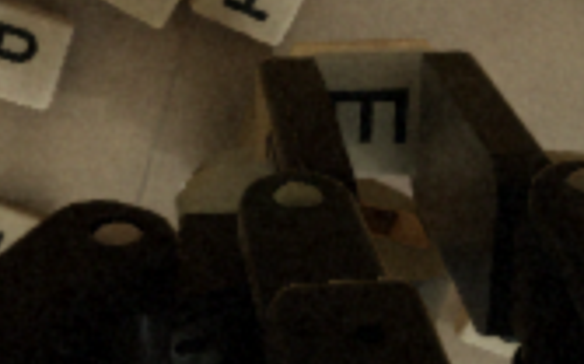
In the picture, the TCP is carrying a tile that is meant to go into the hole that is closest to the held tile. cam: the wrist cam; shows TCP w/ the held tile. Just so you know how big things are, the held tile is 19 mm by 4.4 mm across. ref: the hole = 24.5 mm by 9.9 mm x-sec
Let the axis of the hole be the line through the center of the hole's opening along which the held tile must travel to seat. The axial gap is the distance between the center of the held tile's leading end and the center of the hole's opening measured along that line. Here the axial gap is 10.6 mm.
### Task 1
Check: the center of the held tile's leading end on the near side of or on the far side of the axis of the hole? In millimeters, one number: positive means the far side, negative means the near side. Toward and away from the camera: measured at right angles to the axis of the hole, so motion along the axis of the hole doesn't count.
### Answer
-10
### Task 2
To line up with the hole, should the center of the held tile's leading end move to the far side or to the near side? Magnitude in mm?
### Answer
far side, 10 mm
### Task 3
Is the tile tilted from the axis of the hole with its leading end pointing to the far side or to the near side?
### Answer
far side
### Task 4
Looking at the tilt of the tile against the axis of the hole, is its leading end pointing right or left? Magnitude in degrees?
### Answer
right, 15 deg
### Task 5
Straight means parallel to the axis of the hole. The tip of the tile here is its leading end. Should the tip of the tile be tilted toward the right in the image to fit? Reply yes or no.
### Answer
no
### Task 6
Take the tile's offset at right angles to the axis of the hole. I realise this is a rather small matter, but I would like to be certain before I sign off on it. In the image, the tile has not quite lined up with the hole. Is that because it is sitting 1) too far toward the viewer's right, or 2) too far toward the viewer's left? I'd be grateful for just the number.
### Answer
1
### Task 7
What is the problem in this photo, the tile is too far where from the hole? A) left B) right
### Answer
B
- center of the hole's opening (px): (326, 208)
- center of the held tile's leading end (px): (358, 173)
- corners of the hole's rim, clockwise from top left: (244, 176), (398, 212), (412, 242), (250, 204)
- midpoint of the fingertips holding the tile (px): (359, 118)
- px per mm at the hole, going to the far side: 2.5
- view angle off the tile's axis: 64 deg
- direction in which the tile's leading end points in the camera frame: [0.04, 0.93, 0.36]
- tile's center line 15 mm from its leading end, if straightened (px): (392, 74)
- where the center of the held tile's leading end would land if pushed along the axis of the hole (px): (335, 240)
